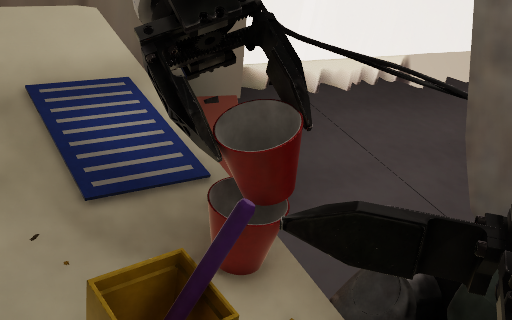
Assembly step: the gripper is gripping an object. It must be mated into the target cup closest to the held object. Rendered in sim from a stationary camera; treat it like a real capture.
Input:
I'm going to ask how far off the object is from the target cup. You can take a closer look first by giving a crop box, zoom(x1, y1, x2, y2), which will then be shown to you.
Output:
zoom(160, 70, 360, 270)
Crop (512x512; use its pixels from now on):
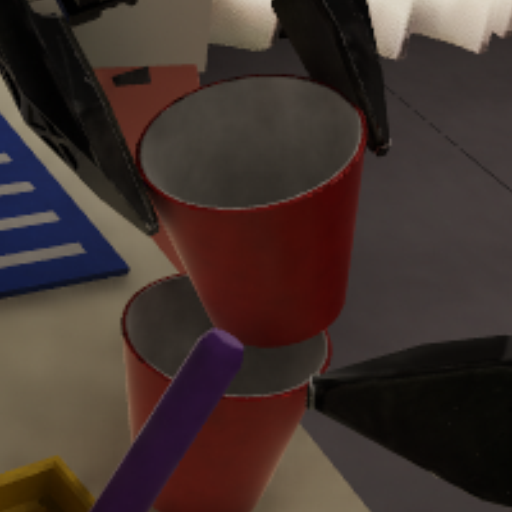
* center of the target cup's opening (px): (227, 331)
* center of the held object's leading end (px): (276, 299)
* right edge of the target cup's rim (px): (325, 352)
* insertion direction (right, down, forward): [-0.16, 0.84, 0.52]
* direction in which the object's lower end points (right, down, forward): [0.13, 0.77, 0.63]
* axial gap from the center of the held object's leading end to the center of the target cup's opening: 9.6 mm
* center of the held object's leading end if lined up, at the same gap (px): (233, 300)
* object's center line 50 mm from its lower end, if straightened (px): (313, 125)
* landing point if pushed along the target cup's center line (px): (269, 330)

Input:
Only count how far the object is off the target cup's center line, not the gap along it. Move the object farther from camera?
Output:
No

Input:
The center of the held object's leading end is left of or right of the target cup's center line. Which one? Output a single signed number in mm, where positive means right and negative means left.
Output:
10.5

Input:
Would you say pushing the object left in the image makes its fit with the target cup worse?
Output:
No

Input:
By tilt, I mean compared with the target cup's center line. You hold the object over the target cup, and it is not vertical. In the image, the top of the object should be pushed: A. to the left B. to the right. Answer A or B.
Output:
B

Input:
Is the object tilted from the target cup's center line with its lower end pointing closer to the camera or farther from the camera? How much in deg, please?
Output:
farther, 9°

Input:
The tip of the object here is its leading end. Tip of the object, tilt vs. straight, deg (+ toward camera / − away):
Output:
-9°
